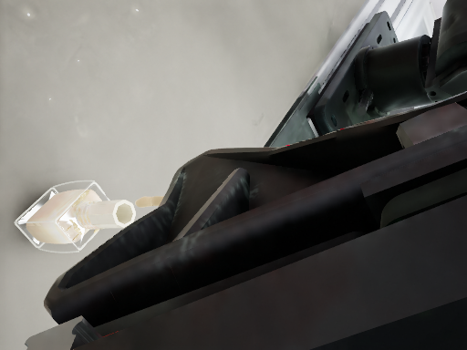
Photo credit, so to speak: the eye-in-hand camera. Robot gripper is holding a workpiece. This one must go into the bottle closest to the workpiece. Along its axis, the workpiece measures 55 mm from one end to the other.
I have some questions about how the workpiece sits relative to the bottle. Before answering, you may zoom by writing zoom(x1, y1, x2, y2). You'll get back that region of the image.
zoom(60, 130, 210, 280)
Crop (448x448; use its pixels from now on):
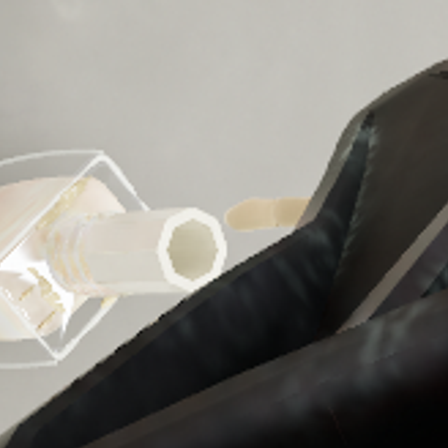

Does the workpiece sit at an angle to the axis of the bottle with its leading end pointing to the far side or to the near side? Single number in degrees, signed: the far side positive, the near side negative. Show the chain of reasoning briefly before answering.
If it were straight, the workpiece would be seen about 38° from end-on
It's seen about 36° from end-on
Its rear end leans 38 - 36 = 2° to the near side, so its leading end points to the far side
So: 2

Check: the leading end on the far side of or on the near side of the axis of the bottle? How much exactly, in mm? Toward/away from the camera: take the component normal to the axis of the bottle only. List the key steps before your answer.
Leading end at (231, 216), bottle at (192, 249)
Gap along the axis ≈ 18.8 mm
Pushed straight in, it lands at (140, 222)
Its miss has a component of 51.3 px to the near side
Scale that way ≈ 6.47 px/mm
Offset = 51.3 / 6.47 = 7.9 mm
So: Near side, 7.9 mm

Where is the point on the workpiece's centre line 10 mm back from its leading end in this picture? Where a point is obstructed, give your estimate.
(283, 212)

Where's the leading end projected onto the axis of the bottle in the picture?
(284, 245)

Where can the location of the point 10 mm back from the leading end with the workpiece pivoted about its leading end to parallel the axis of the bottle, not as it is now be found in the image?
(285, 212)
